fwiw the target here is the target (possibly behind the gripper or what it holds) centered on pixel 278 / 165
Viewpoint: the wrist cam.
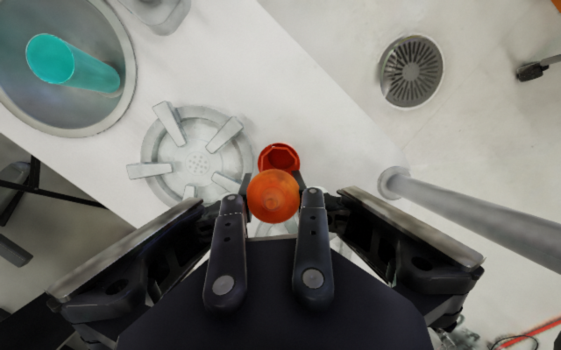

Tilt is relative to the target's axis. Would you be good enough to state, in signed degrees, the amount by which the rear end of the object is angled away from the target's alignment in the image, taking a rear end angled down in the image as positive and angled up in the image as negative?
-9.8°
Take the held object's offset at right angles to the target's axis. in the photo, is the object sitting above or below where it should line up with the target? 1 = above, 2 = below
2
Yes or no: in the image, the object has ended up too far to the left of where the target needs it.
Yes
